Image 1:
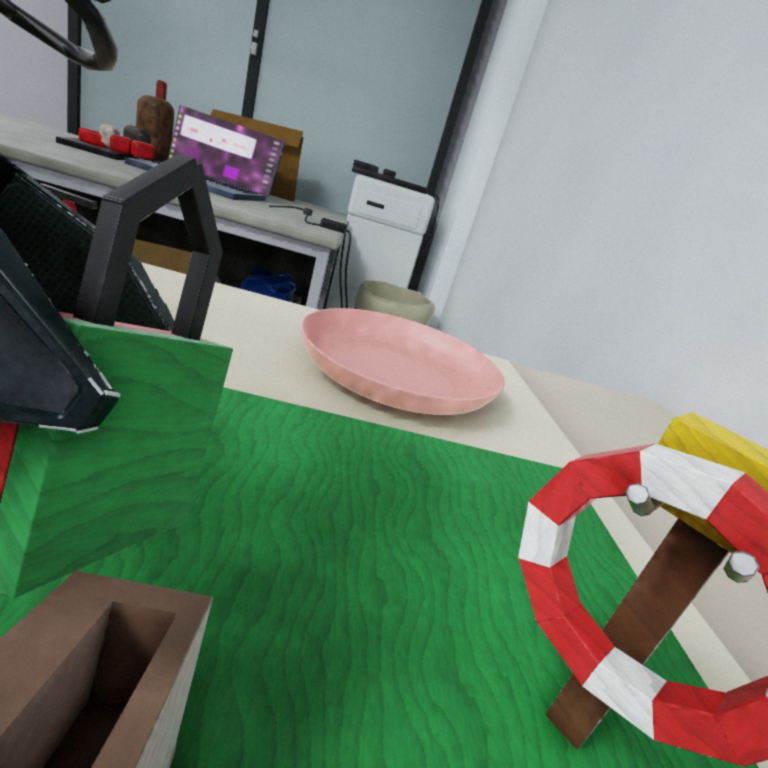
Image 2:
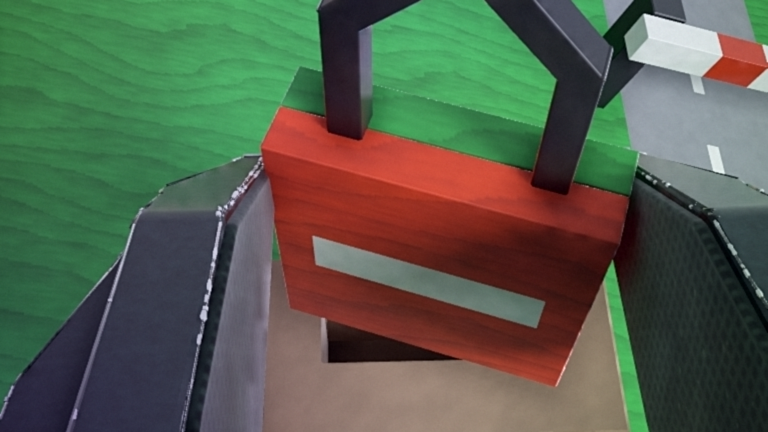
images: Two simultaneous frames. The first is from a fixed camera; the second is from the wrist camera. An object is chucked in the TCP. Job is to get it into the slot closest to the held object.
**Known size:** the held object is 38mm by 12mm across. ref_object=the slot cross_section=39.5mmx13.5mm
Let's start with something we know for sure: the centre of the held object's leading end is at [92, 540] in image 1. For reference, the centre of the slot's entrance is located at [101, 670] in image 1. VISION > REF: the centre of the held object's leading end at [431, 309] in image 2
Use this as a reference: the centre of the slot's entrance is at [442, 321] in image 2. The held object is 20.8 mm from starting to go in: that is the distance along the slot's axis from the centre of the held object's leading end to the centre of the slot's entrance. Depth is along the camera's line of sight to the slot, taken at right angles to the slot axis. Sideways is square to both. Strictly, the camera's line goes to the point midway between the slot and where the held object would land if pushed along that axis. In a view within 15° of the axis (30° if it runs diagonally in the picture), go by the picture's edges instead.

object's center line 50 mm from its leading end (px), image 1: [163, 262]
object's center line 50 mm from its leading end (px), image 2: [458, 72]
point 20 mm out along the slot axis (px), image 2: [451, 263]
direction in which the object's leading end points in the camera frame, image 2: [-0.01, 0.53, 0.85]
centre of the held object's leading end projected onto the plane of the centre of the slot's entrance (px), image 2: [424, 366]
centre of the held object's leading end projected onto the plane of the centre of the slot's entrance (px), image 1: [65, 650]

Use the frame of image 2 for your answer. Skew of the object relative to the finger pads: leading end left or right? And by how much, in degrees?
0°

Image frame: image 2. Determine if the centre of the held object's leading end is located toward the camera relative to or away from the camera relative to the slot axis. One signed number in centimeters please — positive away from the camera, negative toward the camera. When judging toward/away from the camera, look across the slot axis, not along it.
-0.81

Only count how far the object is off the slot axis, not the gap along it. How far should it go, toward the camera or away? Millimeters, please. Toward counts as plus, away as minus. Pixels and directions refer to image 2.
-8.1 mm

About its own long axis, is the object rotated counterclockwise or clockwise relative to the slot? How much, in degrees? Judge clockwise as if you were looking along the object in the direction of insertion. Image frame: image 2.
clockwise, 19°

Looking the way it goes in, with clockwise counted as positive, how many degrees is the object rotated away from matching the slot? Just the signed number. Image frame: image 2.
+19

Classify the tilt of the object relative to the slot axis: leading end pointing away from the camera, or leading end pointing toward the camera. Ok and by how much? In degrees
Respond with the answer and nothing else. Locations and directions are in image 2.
toward, 1°

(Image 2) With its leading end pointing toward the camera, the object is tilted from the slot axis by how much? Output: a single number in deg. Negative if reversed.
1

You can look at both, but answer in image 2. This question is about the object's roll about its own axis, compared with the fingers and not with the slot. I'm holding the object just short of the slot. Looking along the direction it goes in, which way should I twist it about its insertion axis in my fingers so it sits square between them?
Counterclockwise

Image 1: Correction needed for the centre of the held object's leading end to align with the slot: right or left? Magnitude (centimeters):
right, 0.62 cm

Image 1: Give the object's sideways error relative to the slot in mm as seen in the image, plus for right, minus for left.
-6.2 mm
